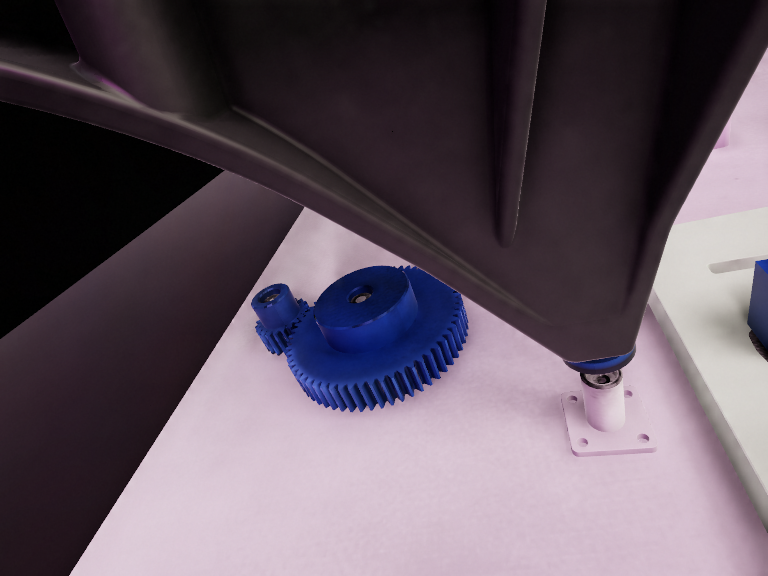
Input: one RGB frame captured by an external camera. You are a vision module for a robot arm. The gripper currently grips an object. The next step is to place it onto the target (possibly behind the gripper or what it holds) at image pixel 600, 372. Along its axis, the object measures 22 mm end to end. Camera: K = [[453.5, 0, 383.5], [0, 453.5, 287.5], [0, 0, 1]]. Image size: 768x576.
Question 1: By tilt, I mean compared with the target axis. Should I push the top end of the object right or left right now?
Right
